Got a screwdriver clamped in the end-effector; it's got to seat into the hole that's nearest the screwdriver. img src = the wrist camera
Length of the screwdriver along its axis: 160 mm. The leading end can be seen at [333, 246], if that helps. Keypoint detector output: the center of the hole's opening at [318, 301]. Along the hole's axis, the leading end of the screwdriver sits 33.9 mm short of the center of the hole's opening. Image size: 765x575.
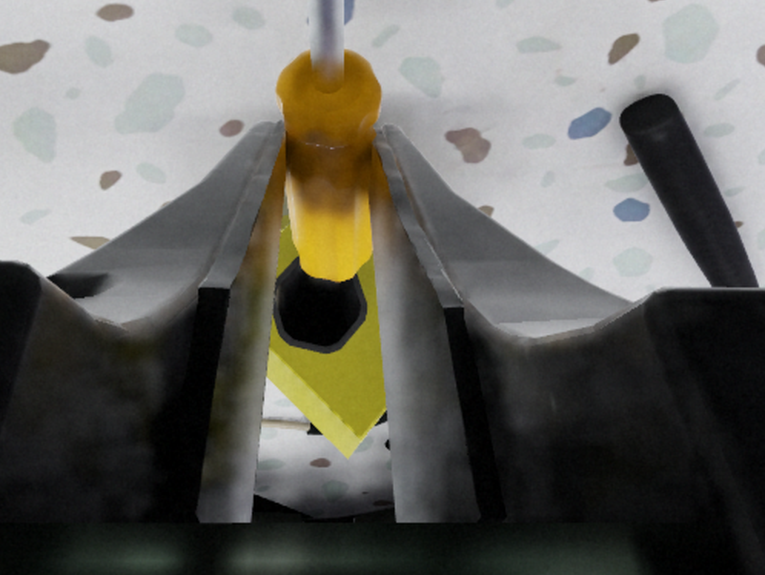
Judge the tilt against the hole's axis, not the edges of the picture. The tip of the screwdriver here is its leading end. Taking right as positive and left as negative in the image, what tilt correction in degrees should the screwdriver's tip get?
-4°
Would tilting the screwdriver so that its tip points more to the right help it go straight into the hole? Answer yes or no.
no
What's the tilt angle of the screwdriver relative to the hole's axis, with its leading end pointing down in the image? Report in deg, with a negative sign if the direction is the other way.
4
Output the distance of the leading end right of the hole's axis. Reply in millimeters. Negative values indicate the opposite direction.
2.0
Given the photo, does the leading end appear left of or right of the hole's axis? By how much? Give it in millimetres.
Right, 2.0 mm
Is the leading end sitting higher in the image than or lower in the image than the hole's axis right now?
Higher
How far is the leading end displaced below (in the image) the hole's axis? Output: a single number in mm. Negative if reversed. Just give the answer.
-3.6
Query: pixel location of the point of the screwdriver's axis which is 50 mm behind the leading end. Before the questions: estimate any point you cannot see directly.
[330, 136]
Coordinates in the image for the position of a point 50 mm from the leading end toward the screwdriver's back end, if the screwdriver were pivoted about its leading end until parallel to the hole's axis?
[349, 154]
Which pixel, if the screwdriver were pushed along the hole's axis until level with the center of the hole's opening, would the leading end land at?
[326, 287]
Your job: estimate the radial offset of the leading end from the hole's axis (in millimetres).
4.1 mm
